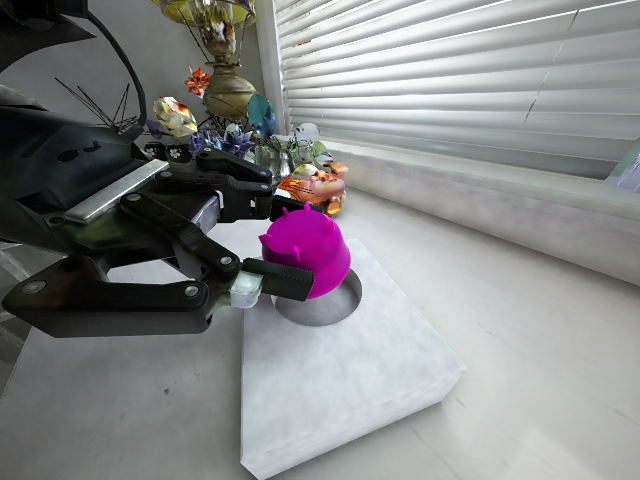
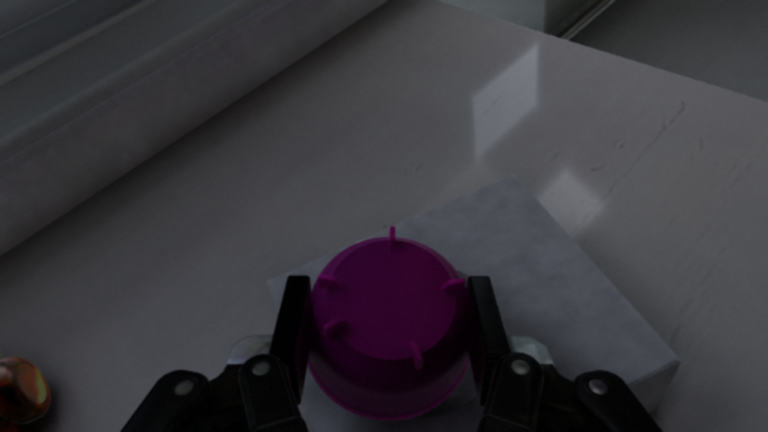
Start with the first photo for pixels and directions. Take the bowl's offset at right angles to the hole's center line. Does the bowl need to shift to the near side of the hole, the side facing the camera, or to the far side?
near
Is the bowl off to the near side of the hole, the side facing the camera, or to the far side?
far
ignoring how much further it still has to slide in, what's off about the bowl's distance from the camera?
it's too far
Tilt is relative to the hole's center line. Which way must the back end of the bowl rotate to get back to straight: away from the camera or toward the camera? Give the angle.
Away from the camera, 10°
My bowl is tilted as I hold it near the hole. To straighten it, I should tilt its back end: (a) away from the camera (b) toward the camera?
a
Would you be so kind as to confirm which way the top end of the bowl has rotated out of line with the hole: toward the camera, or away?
Toward
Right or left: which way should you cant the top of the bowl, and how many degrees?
Right, 11 degrees
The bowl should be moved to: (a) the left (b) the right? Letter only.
b
